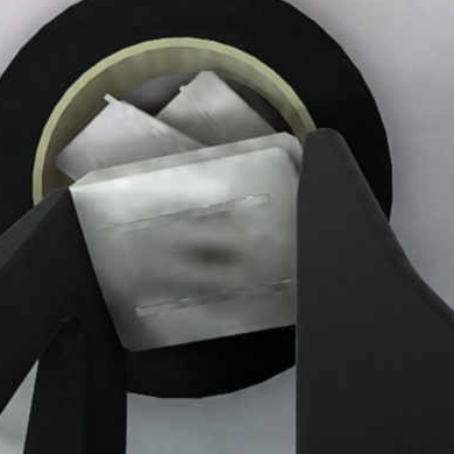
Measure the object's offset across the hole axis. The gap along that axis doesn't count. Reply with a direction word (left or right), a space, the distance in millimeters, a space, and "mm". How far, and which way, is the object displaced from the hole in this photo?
right 6.1 mm

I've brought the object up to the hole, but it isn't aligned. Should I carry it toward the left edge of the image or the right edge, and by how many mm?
The left edge, 6.1 mm

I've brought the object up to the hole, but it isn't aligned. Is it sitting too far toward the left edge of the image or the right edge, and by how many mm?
The right edge, 6.1 mm

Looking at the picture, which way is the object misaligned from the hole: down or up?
Down

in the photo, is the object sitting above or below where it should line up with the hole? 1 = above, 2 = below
2

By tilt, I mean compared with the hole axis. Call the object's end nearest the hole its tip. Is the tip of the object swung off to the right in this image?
Yes.

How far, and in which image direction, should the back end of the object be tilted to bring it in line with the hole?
8° to the right

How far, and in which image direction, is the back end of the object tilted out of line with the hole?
8° to the left

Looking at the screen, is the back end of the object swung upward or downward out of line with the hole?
downward

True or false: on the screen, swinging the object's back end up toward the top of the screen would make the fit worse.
False

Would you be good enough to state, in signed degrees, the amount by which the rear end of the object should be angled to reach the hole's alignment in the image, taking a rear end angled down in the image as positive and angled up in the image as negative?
-17°
